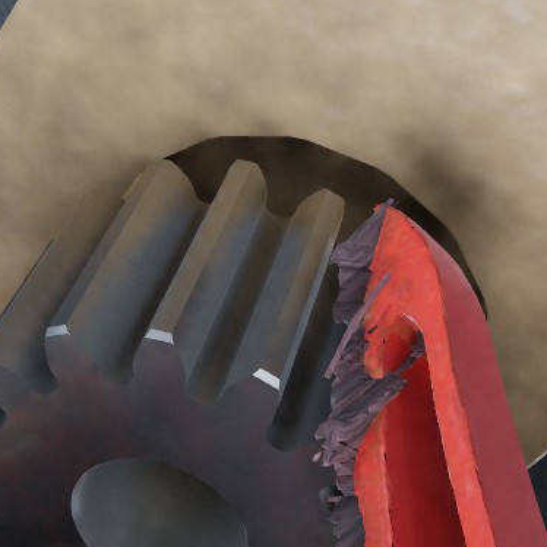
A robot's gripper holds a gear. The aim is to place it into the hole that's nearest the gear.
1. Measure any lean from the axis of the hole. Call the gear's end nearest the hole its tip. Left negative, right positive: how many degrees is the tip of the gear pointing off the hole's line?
-3°
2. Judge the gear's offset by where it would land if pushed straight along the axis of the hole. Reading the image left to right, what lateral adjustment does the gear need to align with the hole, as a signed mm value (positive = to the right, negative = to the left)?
+3.4 mm
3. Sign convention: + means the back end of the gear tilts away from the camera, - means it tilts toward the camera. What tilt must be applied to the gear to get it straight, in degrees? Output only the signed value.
-2
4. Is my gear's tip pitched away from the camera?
No.
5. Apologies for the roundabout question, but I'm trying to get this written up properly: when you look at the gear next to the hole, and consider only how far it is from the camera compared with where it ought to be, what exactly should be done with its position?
Move it farther from the camera
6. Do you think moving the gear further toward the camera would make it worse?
Yes
